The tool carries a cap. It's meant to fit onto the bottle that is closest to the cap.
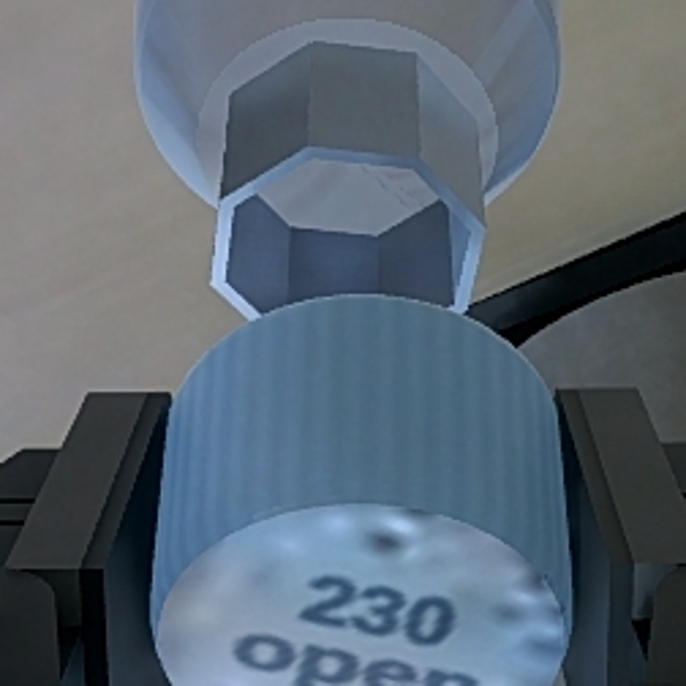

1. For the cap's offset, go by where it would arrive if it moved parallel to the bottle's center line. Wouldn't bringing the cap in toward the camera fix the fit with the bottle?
No
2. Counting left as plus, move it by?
1.6 mm
